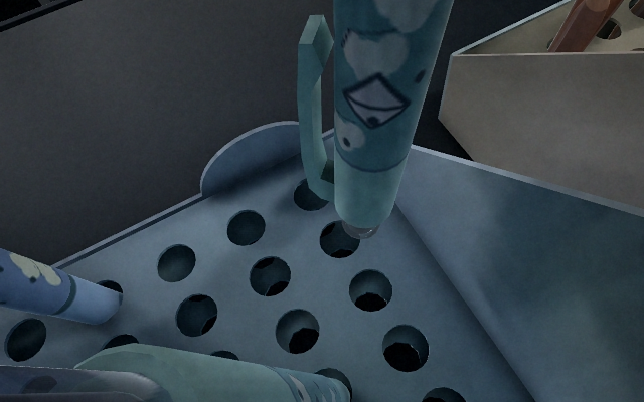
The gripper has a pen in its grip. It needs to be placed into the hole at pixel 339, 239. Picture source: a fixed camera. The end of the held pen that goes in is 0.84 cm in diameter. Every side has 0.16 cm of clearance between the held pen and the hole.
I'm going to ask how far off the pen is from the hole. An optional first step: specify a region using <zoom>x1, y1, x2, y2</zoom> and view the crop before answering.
<zoom>250, 70, 540, 360</zoom>
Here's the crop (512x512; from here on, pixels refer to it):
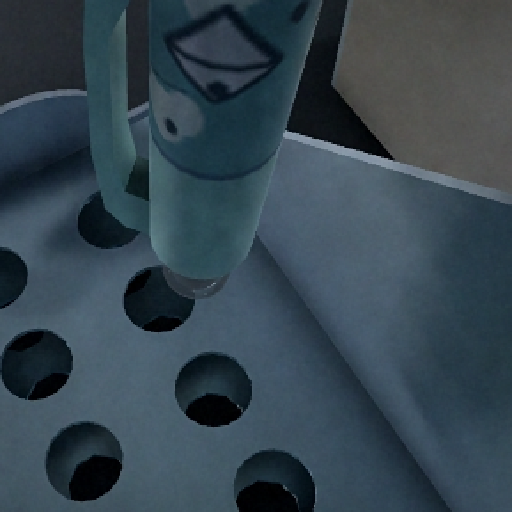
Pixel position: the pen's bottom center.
(195, 270)
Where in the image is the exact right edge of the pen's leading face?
(229, 269)
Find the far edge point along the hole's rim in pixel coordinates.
(157, 265)
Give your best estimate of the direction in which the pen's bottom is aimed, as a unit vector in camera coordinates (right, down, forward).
[0.03, 0.38, 0.92]
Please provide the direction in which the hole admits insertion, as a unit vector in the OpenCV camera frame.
[0.08, 0.48, 0.88]
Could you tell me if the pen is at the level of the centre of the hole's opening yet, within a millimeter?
No
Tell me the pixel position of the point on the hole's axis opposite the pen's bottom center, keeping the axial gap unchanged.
(149, 205)
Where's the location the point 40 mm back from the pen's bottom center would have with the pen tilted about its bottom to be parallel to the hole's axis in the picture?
(193, 55)
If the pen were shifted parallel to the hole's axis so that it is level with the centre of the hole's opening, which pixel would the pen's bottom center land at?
(196, 354)
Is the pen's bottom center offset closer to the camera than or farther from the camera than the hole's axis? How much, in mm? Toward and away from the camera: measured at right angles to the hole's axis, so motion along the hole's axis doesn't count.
Closer, 10 mm
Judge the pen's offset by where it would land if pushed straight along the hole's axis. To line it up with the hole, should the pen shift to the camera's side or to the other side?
the other side
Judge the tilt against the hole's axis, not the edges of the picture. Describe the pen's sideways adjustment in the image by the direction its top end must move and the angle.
Left, 2.6°
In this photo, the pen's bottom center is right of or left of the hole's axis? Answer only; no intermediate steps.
Right
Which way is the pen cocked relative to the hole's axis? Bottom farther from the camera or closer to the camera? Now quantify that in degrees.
Farther, 6.2°
